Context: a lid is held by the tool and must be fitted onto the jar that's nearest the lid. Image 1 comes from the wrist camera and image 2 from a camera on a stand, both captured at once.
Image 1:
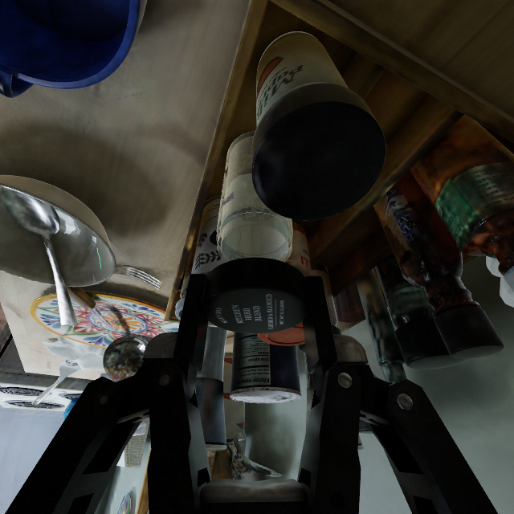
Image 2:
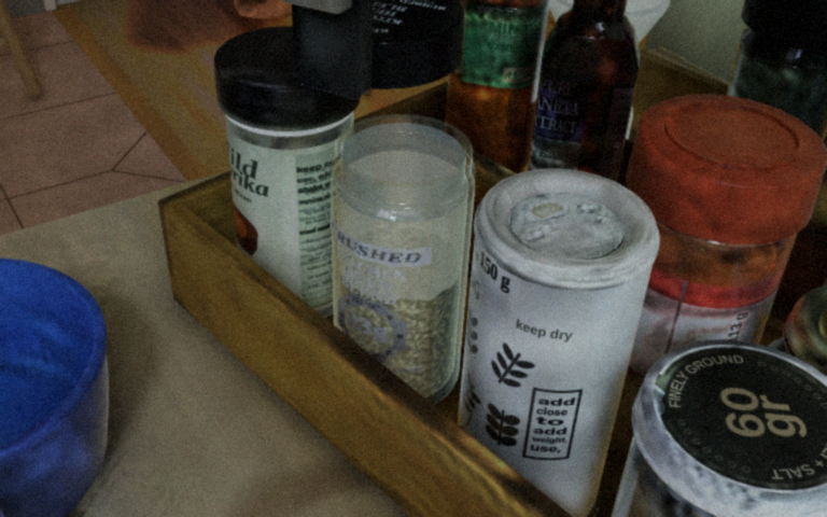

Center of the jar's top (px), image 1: (254, 250)
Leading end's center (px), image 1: (255, 287)
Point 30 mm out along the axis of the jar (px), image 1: (254, 295)
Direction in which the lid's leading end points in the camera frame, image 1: [0.00, -0.79, 0.61]
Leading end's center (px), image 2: (381, 51)
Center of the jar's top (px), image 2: (403, 148)
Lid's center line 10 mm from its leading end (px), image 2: (381, 19)
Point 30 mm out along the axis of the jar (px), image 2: (406, 60)
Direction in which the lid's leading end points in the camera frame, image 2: [-0.04, 0.79, 0.61]
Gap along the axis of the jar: 30.7 mm
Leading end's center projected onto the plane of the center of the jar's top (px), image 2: (380, 140)
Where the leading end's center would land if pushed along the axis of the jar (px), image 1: (255, 240)
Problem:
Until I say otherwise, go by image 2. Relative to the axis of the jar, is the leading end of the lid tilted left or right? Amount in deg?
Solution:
0°
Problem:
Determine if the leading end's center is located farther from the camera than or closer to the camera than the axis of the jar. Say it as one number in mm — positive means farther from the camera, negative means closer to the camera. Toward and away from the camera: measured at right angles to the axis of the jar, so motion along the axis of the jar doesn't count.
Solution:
4.5
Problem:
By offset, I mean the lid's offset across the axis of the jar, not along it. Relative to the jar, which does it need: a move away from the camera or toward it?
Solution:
toward
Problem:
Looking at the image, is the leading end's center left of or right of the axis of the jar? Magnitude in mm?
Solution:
Left, 7.6 mm
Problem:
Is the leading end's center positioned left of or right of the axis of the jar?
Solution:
Left
